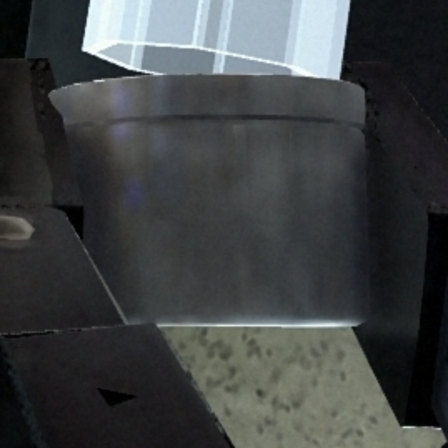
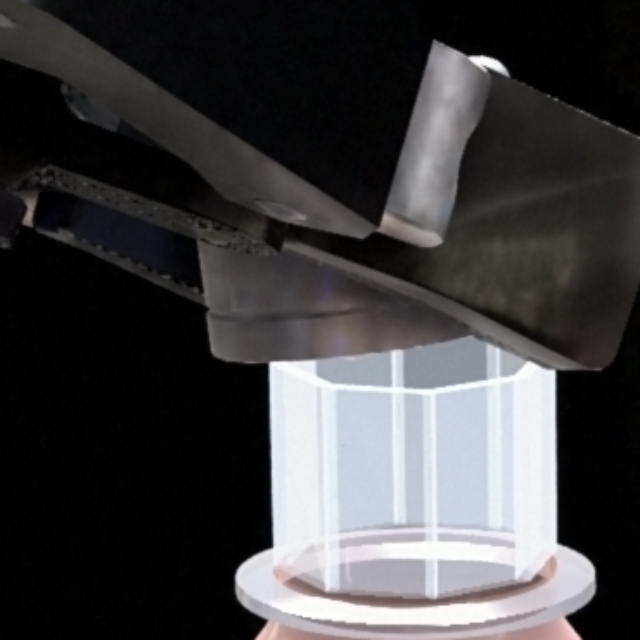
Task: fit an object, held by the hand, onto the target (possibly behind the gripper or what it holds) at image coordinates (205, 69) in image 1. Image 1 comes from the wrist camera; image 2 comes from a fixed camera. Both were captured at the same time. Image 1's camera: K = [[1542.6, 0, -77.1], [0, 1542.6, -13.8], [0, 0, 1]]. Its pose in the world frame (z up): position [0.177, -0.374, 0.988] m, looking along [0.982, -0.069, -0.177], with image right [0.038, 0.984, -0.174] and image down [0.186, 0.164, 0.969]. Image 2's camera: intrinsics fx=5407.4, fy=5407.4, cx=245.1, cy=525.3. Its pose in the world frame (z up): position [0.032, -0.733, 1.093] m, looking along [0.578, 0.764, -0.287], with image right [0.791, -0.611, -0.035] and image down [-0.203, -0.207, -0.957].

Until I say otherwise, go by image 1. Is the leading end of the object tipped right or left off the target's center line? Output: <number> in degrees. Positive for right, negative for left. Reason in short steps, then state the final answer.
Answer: Leading end at (201, 91)
20 mm back along its center line: (209, 291)
If it were straight, that would be at (173, 288)
The difference has a component of 36.8 px right
At about 10.26 px/mm, that's 36.8 / 10.26 = 3.6 mm
Its back end leans asin(3.6 / 20) = 10° that way, so its leading end points left
Final answer: -10
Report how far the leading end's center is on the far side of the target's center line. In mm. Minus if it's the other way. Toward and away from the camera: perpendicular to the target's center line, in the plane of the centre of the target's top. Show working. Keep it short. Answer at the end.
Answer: Image 1: leading end at (201, 91), target at (205, 69)
Image 2: leading end at (383, 333), target at (414, 355)
Let g be the gap along the axis, d the offset away from image 1's camera, and s the offset to the right in image 1
s ≈ -0.1 mm
In image 1 it looks 2.3 mm out along the axis: 0.99 g + 0.15 d = 2.3
In image 2 it looks -2.8 mm across the axis (right is positive): 0.7 d - 0.72 s = -2.8
Solving: g = 2.9 mm, d = -4.1 mm
Final answer: -4.1
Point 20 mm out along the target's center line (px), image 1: (178, 260)
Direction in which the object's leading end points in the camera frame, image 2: [0.17, 0.97, 0.16]
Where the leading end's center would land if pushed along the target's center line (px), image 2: (384, 364)
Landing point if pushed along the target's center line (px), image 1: (205, 63)
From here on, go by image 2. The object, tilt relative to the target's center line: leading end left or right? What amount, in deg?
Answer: 8° right
